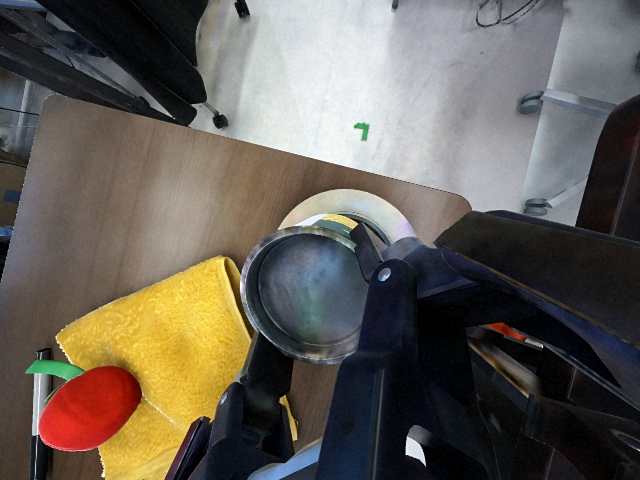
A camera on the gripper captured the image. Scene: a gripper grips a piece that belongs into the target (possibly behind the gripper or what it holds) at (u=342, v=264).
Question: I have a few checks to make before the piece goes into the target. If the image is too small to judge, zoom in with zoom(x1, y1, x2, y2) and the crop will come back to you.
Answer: zoom(220, 180, 430, 390)
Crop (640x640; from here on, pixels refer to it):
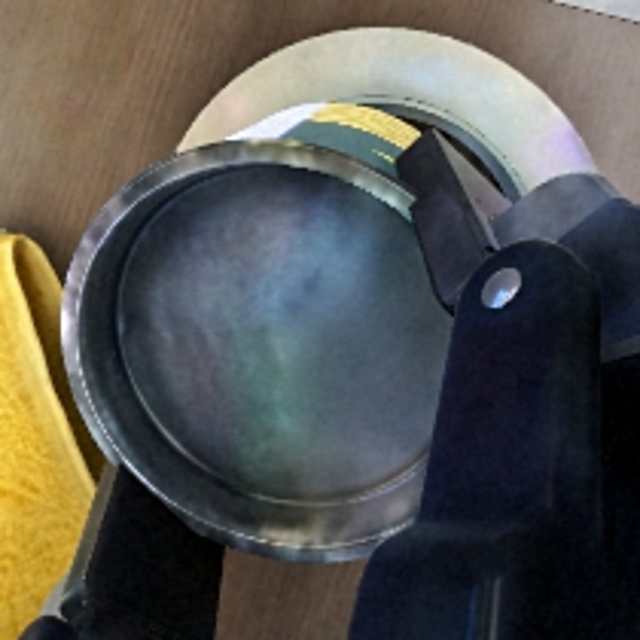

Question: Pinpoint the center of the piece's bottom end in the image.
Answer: (333, 241)

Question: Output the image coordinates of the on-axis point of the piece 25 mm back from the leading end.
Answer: (312, 284)

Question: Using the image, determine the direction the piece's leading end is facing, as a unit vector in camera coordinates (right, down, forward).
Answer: [0.20, -0.24, 0.95]

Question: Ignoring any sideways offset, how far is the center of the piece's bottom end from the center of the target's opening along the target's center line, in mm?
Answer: Hard to tell when looking along the axis: probably 8 to 25 mm. A side view would help.

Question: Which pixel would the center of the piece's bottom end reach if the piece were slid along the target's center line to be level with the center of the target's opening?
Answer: (337, 237)

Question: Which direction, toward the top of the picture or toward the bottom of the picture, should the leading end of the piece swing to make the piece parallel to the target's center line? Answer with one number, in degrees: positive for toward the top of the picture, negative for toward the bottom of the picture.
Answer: -13.8

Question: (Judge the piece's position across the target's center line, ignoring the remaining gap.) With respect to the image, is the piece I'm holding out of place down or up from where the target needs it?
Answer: up

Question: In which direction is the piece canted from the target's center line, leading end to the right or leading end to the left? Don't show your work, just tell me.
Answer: Right
